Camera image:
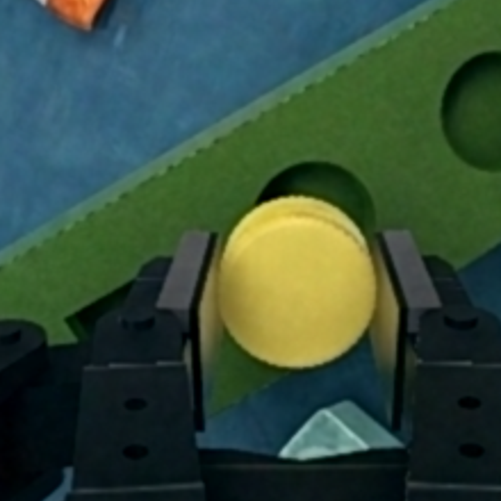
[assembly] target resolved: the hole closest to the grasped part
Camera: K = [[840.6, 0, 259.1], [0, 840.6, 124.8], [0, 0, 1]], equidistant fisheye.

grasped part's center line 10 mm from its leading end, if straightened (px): (304, 281)
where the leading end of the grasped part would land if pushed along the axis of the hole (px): (275, 234)
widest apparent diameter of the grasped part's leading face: 147 px
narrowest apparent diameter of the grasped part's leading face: 141 px
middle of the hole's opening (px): (314, 223)
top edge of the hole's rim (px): (314, 160)

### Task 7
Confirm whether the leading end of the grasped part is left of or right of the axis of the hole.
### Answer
left

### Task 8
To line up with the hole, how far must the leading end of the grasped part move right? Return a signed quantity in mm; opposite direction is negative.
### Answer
9.6
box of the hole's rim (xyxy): [251, 161, 375, 284]
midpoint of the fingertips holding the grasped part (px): (296, 293)
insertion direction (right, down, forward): [-0.11, -0.08, 0.99]
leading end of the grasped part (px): (296, 268)

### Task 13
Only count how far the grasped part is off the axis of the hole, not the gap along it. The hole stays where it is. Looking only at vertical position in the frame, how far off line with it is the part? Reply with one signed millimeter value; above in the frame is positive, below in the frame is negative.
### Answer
-2.4 mm

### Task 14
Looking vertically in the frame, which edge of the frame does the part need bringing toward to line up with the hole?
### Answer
The top edge

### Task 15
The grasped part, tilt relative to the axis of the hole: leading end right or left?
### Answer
right

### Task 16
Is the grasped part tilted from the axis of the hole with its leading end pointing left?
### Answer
no
